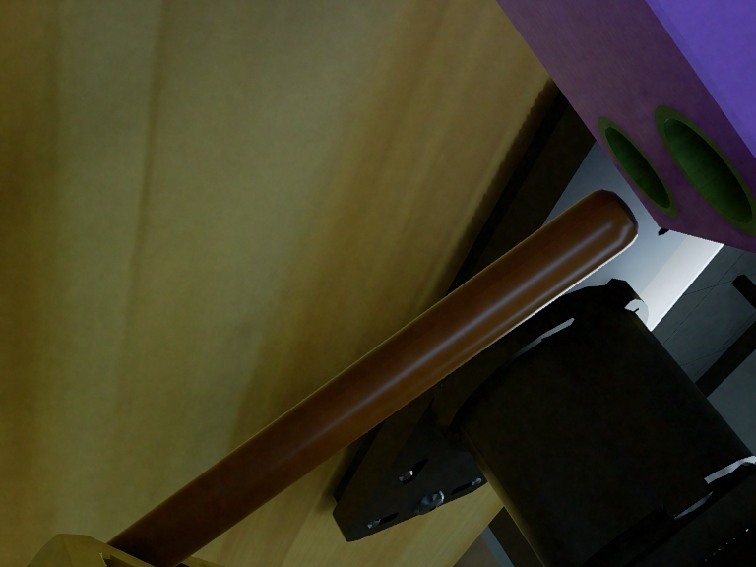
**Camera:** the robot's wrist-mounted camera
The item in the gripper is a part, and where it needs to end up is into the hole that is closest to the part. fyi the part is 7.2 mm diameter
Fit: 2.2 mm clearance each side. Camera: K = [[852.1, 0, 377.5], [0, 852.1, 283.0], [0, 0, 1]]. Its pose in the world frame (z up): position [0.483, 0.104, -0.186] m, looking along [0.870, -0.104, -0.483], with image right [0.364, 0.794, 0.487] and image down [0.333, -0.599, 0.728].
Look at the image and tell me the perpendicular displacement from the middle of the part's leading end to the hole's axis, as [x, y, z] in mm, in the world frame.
[4.1, 0.0, -5.0]
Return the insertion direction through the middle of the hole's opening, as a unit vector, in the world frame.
[0.00, 1.00, 0.00]
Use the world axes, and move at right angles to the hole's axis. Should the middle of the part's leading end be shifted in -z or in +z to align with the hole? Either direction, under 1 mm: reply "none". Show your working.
Move down in the image ≈ -2.9 mm, along [0.41, 0.00, 0.91]
Move away from the camera ≈ 5.8 mm, along [0.91, 0.00, -0.41]
z: -2.9 × 0.91 + 5.8 × -0.41 = -5.0 mm
Answer: -z
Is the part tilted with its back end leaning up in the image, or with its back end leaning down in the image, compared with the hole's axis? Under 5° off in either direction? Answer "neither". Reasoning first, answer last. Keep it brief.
Leading end at x=627, y=207
50 mm back along its center line: x=263, y=466
If it were straight, that would be at x=266, y=473
The difference has a component of 7.2 px up in the image
At about 8.77 px/mm, that's 7.2 / 8.77 = 0.8 mm
Its back end leans asin(0.8 / 50) = 1° that way, so its leading end points down in the image
Answer: neither
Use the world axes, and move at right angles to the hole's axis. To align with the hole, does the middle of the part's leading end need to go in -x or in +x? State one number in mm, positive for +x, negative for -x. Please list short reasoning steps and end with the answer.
Move down in the image ≈ -2.9 mm, along [0.41, 0.00, 0.91]
Move away from the camera ≈ 5.8 mm, along [0.91, 0.00, -0.41]
x: -2.9 × 0.41 + 5.8 × 0.91 = 4.1 mm
Answer: 4.1
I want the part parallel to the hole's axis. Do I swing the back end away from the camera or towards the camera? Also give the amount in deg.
0°
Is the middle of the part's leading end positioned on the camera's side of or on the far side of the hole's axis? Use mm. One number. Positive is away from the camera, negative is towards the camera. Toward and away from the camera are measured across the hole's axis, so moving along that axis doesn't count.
-5.8
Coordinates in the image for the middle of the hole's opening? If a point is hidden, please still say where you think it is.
x=637, y=167
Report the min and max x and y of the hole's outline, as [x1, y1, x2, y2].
[604, 126, 670, 208]
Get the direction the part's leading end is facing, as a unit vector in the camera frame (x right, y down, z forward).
[0.80, -0.59, -0.11]
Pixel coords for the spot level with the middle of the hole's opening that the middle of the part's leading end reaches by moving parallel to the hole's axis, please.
x=662, y=181
